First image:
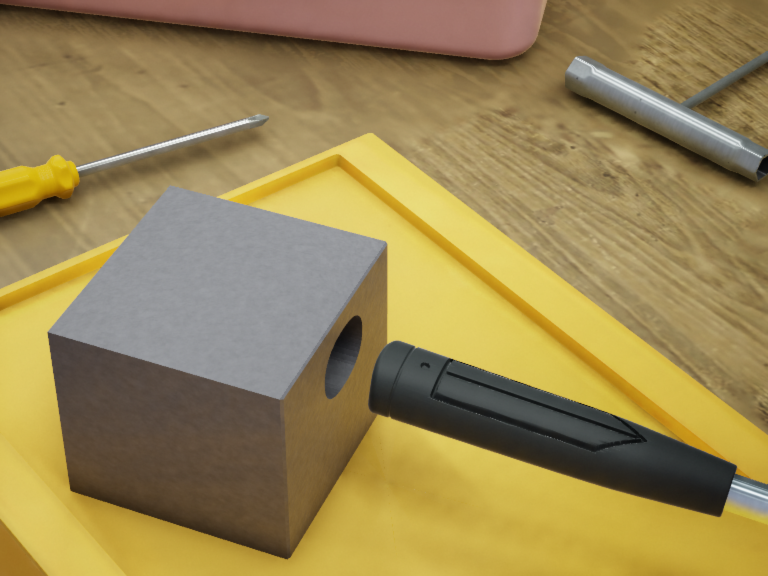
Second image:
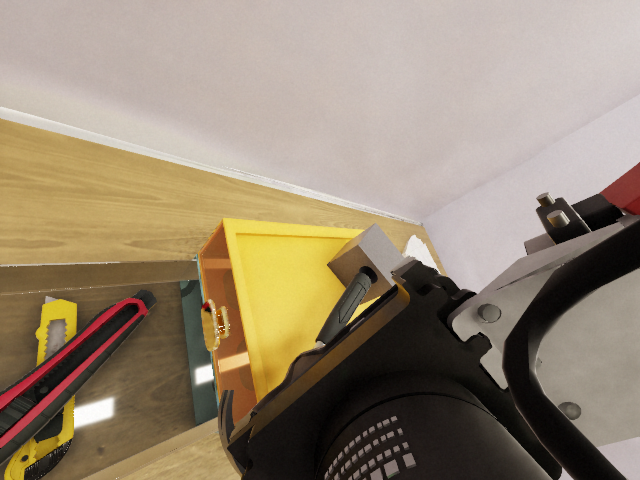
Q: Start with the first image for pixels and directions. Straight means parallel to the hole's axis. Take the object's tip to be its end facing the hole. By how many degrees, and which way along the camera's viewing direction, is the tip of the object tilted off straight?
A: 6° toward the camera

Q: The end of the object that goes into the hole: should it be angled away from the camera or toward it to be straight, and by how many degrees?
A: Away from the camera, 6°

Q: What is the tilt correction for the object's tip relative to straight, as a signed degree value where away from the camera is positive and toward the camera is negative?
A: +6°

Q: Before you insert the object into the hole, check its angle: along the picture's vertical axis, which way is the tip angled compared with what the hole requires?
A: Up

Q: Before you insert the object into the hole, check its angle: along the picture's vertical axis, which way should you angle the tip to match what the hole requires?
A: Down

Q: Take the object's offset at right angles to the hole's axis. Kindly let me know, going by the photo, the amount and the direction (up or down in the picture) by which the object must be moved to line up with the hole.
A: Up, 1.5 mm
